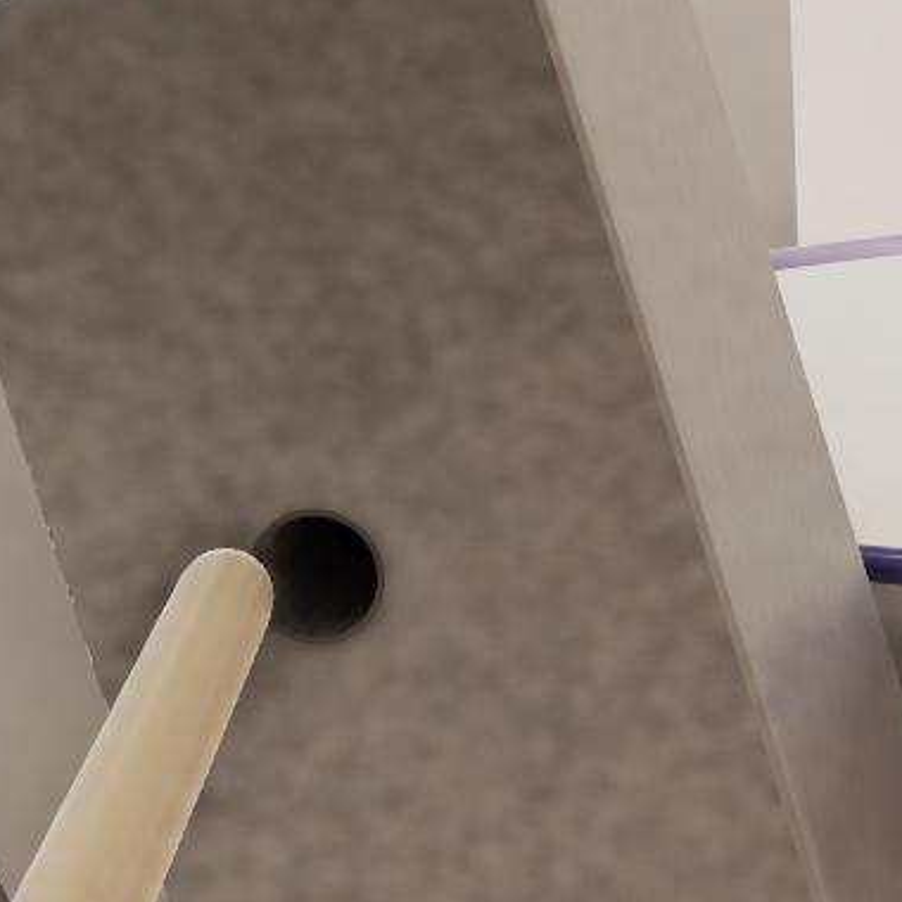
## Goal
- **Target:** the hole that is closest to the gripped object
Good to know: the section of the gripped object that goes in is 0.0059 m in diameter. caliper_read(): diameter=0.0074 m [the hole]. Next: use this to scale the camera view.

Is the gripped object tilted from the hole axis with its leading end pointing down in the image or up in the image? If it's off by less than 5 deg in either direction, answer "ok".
ok
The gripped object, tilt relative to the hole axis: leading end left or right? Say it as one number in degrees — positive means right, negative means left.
-6.7
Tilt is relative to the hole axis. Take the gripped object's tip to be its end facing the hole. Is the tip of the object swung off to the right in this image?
No.
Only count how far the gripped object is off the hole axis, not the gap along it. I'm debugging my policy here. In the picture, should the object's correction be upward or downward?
Downward
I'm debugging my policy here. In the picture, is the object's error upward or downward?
Upward
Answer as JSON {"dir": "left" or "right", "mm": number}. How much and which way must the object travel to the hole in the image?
{"dir": "right", "mm": 2.5}
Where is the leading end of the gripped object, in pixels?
(229, 588)
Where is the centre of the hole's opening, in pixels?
(316, 576)
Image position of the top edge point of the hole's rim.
(317, 515)
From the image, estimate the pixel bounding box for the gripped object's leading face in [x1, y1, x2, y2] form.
[181, 543, 276, 634]
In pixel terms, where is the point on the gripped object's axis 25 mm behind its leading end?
(173, 709)
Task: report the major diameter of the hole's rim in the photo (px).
126
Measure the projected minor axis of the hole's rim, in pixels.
118
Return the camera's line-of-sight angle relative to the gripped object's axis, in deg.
16.8
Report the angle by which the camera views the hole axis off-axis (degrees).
18.7
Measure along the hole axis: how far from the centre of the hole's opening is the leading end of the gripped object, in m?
0.0121 m
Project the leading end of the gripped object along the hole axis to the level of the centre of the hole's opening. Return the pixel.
(276, 541)
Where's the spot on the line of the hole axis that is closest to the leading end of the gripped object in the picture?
(269, 624)
